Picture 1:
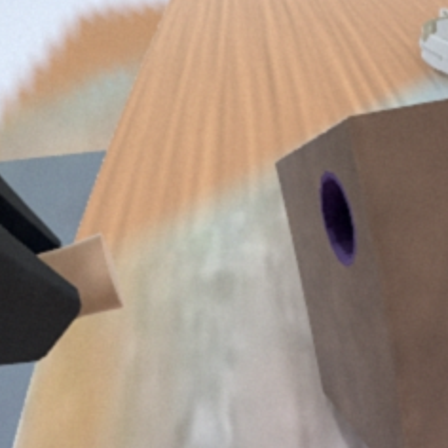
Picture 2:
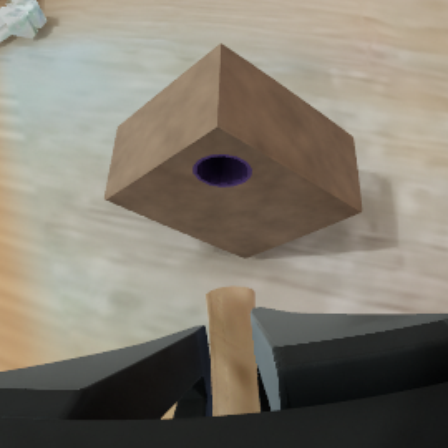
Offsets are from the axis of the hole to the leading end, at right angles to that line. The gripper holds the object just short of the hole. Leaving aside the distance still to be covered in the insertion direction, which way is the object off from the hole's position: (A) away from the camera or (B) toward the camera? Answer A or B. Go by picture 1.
B

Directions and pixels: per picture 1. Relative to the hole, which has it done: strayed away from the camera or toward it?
toward

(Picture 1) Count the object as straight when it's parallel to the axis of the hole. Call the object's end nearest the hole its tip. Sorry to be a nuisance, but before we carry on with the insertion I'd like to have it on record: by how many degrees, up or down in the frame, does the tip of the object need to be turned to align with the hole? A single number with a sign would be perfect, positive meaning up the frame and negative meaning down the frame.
-5°

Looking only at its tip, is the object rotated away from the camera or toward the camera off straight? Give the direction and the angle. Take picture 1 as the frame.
Away from the camera, 4°

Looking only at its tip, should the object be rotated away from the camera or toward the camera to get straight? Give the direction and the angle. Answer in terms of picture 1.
Toward the camera, 4°
